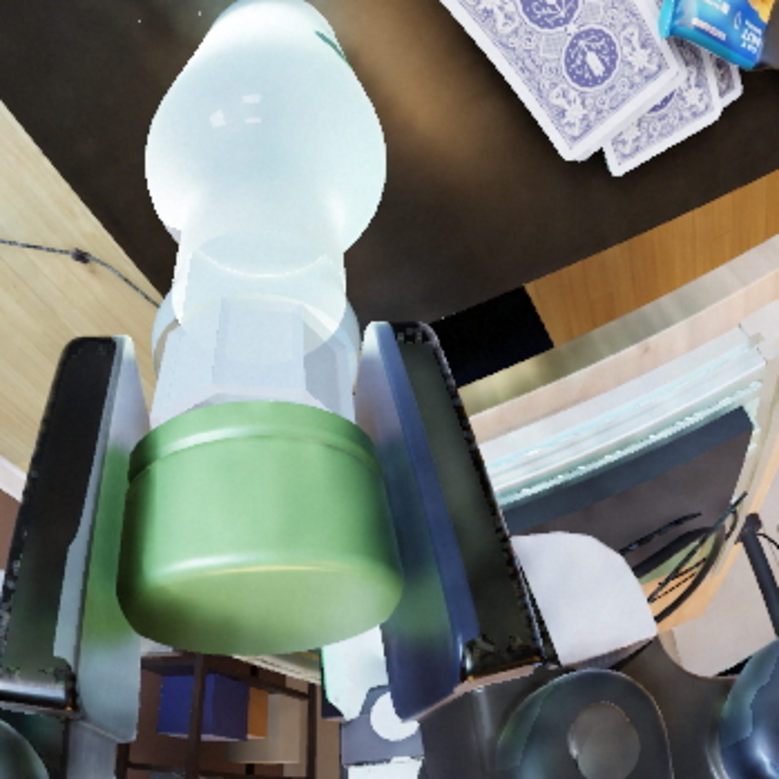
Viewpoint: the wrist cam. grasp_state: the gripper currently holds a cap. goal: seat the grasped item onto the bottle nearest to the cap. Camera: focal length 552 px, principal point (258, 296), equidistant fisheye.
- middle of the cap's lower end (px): (253, 482)
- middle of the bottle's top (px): (251, 450)
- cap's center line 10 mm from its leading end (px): (258, 565)
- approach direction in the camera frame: [0.03, -0.63, 0.77]
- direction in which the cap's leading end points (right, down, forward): [-0.05, -0.61, 0.79]
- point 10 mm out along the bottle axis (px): (246, 535)
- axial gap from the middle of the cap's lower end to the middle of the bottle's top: 1.9 mm
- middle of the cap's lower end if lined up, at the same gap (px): (250, 465)
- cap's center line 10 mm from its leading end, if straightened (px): (249, 566)
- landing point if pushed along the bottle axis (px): (254, 467)

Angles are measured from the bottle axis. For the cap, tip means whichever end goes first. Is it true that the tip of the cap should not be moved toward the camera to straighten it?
No

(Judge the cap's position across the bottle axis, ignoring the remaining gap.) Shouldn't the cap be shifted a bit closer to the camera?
Yes

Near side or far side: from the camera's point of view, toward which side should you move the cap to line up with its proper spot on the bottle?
Near side
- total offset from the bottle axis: 3.3 mm
